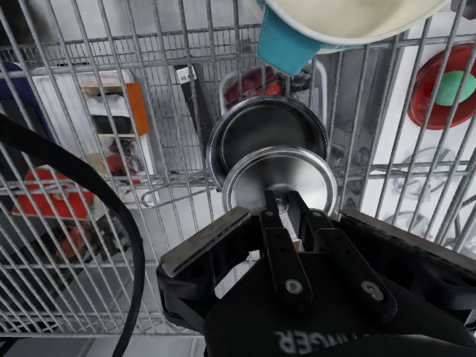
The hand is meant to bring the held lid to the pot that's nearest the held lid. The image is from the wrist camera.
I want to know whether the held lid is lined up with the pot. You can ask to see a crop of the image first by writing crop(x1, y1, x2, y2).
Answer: crop(150, 20, 440, 310)
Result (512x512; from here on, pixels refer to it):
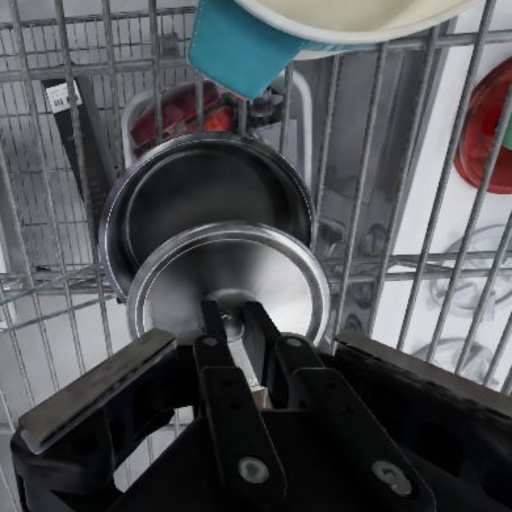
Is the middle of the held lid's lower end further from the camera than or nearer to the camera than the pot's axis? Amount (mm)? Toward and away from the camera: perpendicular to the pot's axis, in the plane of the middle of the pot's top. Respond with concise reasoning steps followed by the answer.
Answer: Leading end at [226, 317], pot at [207, 247]
Gap along the axis ≈ 2.0 mm
Pushed straight on, it lands at [225, 315]
Its miss has a component of 69.9 px further from the camera
Scale that way ≈ 1.89 px/mm
Offset = 69.9 / 1.89 = 37.0 mm
So: 37.0 mm further
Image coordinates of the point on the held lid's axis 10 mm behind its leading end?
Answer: [229, 328]
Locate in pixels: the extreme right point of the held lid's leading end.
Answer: [330, 290]
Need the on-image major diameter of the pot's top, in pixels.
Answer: 220
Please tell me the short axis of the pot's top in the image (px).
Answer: 205
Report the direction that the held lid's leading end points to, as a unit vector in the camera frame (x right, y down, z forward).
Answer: [0.05, -0.43, 0.90]
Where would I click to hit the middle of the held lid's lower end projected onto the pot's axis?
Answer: [207, 249]
